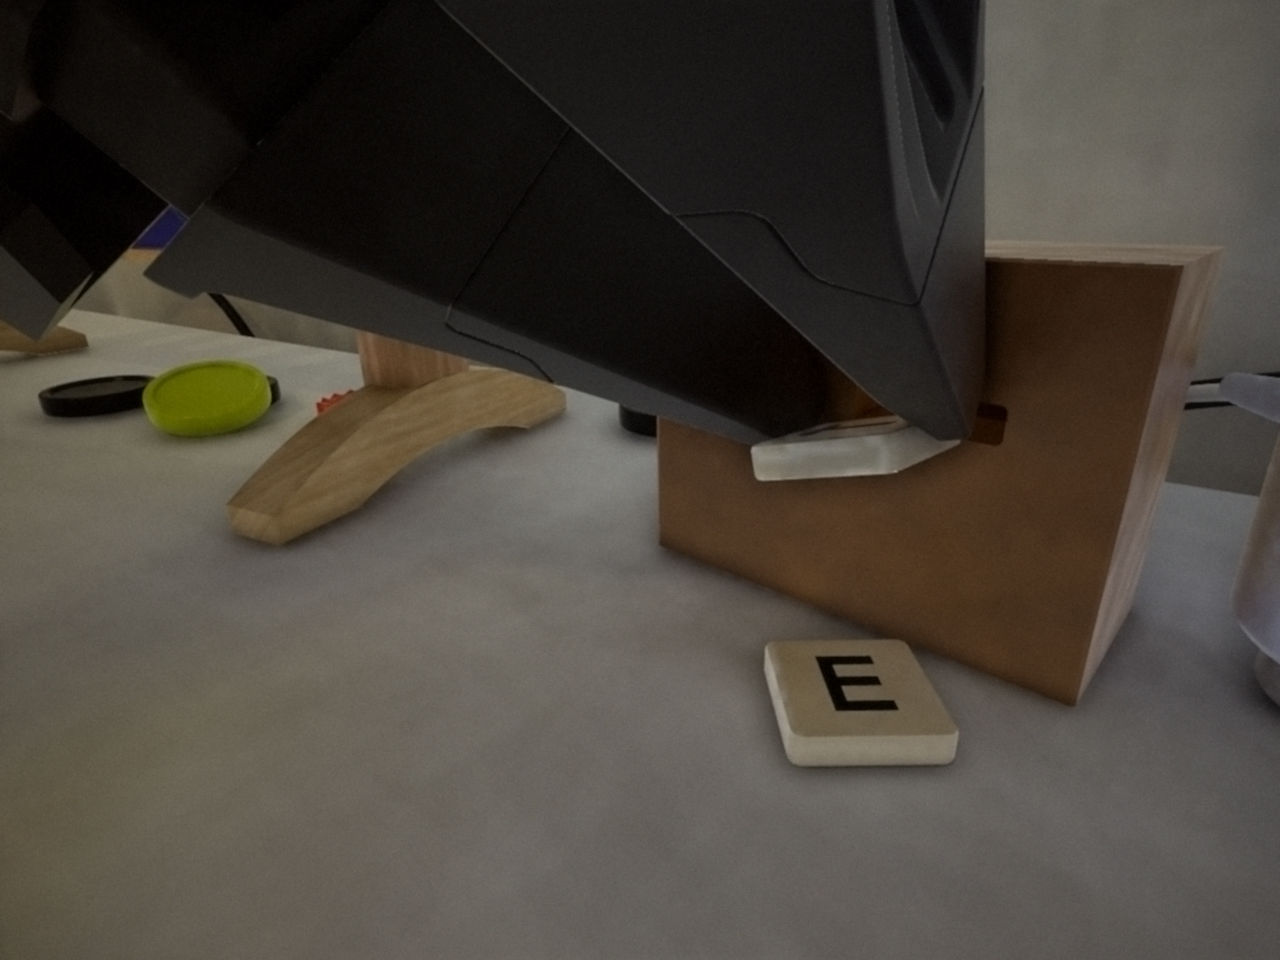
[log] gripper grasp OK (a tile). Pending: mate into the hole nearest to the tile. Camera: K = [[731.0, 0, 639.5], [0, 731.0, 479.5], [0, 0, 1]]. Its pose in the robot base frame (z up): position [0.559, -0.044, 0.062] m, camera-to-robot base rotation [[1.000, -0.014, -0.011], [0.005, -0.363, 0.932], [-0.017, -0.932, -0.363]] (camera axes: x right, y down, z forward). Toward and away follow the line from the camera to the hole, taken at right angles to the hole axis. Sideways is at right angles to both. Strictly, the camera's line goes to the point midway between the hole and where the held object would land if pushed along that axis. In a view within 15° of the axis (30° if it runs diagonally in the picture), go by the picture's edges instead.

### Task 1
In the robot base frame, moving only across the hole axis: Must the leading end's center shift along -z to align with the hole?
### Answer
no

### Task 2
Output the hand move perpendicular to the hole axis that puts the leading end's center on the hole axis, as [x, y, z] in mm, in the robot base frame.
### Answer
[2.8, -2.6, 3.2]

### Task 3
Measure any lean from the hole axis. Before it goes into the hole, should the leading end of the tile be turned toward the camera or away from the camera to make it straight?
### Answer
toward

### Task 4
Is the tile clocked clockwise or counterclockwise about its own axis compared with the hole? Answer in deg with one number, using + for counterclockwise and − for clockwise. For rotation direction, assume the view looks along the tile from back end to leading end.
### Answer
17.0

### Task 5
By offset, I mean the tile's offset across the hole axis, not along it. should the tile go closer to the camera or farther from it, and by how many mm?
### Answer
closer to the camera, 5.0 mm

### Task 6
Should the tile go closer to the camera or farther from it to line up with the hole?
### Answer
Closer

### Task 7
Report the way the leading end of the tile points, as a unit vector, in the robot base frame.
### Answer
[0.68, 0.73, -0.07]

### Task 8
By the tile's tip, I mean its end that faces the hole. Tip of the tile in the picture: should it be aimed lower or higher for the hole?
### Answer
higher

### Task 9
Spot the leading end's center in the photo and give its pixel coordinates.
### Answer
(890, 432)

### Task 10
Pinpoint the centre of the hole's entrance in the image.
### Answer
(925, 412)

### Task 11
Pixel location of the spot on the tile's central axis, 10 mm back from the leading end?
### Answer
(853, 445)

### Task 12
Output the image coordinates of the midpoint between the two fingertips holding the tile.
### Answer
(866, 426)

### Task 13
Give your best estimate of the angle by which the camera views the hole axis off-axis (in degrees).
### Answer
25.8°

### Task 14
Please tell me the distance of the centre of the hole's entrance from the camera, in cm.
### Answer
10.3 cm

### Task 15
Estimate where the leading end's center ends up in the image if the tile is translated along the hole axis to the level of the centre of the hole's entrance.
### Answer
(894, 430)

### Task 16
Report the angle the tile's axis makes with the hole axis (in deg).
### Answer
4.2°
